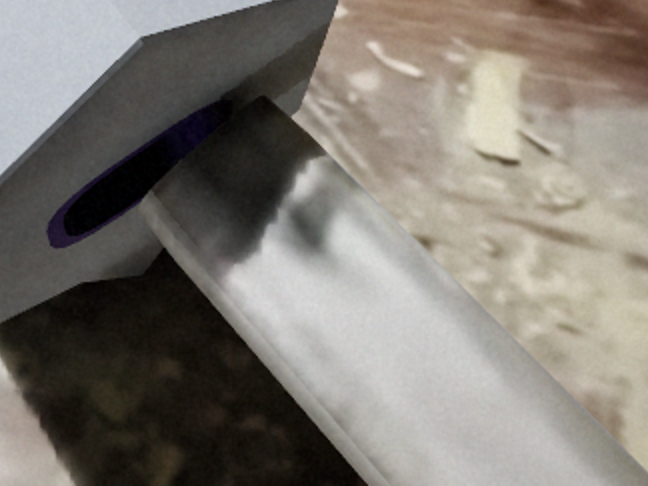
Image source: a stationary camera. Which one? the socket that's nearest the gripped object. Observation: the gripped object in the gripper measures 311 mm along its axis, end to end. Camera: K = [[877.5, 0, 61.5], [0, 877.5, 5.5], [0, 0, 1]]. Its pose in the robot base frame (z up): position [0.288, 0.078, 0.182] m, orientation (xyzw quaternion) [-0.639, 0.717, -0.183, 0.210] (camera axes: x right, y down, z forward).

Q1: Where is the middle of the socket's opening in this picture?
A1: (142, 175)
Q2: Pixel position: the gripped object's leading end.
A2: (198, 150)
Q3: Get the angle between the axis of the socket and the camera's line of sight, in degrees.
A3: 73°
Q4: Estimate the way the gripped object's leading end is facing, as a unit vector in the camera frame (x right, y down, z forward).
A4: [-0.64, -0.68, 0.35]
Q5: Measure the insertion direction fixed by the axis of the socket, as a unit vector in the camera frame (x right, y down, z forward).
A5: [-0.55, -0.69, 0.48]
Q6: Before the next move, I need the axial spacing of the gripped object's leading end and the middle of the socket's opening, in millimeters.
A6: 2 mm
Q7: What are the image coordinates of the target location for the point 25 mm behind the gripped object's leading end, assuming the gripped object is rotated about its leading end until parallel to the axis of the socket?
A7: (314, 292)
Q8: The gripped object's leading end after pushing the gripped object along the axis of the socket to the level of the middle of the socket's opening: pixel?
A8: (188, 138)
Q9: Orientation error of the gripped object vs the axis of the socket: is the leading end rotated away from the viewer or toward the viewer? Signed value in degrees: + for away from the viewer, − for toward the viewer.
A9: -8
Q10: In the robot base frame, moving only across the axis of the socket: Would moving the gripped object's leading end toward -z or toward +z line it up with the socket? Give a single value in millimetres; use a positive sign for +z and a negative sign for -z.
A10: -2
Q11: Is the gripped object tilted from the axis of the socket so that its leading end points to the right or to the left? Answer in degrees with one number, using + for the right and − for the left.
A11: -4
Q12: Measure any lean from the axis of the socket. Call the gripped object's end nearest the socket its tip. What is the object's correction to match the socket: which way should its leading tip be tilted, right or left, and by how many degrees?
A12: Right, 4 degrees
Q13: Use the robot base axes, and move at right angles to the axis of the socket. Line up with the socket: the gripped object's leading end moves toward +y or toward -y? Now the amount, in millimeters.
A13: +y, 7 mm
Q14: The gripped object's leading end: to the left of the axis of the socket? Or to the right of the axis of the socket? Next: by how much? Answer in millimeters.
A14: right, 9 mm
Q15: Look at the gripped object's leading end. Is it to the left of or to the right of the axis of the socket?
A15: right
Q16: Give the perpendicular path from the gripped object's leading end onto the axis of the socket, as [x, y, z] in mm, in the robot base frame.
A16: [-4.0, 7.5, -2.2]
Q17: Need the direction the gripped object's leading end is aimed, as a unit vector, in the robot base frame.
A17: [0.82, 0.56, 0.11]
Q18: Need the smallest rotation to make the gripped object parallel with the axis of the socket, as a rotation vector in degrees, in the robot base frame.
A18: [-3, 6, -6]
